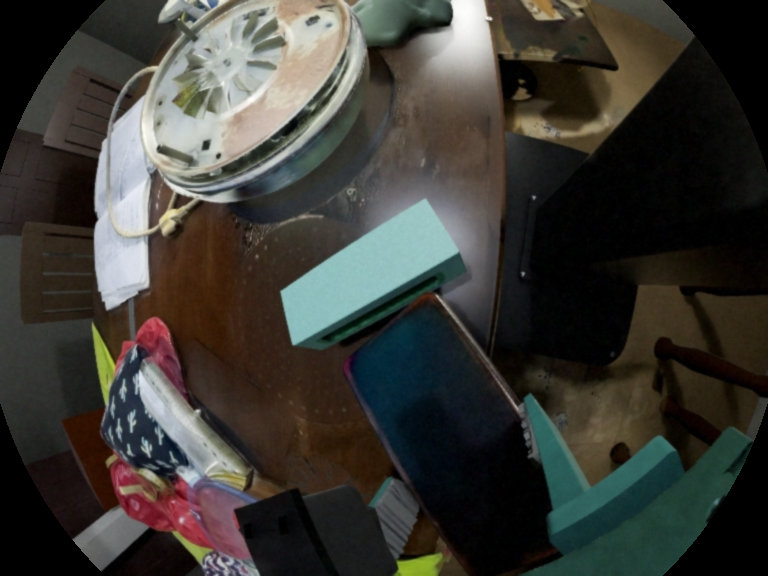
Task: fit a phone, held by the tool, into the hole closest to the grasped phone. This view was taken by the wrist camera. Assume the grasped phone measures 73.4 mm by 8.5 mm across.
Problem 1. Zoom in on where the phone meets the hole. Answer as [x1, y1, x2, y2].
[230, 106, 700, 576]
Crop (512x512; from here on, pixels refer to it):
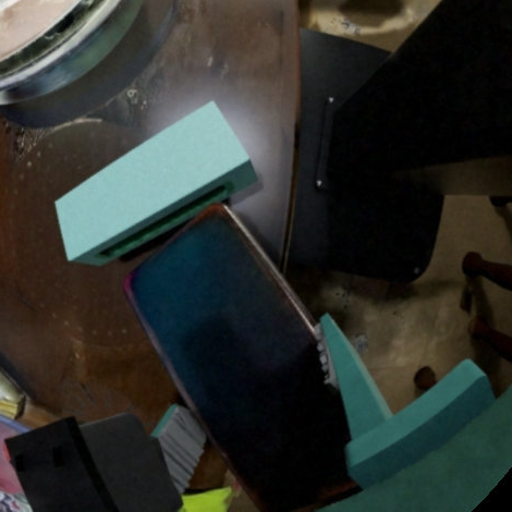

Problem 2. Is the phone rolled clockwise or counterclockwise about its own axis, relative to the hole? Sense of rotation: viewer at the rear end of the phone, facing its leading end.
counterclockwise

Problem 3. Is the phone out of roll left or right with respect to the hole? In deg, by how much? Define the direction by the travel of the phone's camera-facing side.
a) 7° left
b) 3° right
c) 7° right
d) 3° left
a

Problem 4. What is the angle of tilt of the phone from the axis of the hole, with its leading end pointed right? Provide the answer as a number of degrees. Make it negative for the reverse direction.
-9

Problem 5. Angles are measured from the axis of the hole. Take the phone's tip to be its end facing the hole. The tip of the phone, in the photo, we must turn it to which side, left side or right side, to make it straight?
right

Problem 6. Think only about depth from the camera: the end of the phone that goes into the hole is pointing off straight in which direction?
Away from the camera

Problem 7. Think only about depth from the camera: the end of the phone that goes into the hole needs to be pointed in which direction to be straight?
Toward the camera
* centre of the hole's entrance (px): (161, 224)
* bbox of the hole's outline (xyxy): [97, 184, 229, 256]
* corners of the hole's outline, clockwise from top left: (97, 253), (223, 184), (229, 192), (111, 256)
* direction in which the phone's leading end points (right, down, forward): [-0.48, -0.72, 0.50]
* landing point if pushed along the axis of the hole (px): (160, 223)
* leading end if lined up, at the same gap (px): (169, 243)
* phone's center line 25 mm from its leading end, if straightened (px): (185, 287)
